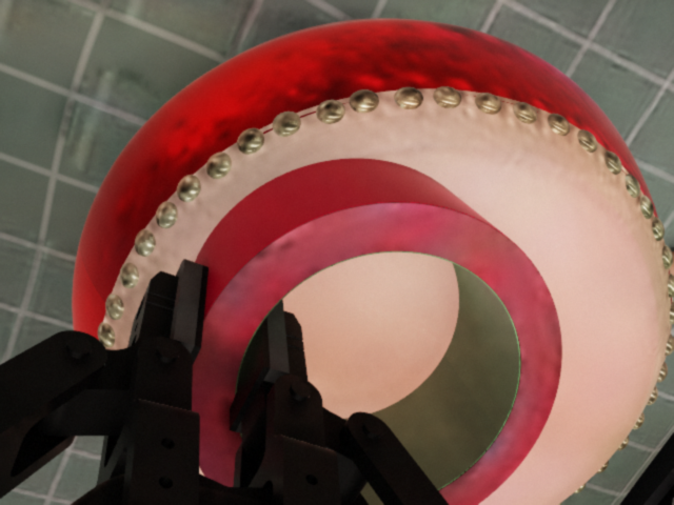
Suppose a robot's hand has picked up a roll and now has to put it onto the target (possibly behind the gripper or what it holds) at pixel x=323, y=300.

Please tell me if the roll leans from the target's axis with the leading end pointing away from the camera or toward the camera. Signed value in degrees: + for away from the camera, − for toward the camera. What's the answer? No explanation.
6
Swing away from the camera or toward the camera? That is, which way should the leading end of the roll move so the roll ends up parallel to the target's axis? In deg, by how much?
Toward, 6°
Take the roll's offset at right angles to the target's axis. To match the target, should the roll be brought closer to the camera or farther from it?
Closer
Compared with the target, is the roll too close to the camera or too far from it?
Too far
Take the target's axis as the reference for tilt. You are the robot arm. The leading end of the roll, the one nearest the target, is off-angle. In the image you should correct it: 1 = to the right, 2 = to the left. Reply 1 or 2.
1
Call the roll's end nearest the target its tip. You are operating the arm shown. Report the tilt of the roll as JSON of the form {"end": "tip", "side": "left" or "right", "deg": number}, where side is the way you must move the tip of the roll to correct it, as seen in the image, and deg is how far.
{"end": "tip", "side": "right", "deg": 5}
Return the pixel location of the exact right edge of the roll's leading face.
(498, 273)
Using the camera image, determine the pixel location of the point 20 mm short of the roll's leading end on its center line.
(360, 344)
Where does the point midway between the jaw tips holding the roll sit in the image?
(219, 315)
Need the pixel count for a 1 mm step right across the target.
3.0
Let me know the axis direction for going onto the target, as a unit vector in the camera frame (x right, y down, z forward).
[-0.13, -0.46, 0.88]
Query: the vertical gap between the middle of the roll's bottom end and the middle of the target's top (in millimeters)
9.9 mm
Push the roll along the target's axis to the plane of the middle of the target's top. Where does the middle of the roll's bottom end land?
(342, 299)
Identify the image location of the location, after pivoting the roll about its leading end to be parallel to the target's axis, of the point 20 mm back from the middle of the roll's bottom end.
(356, 351)
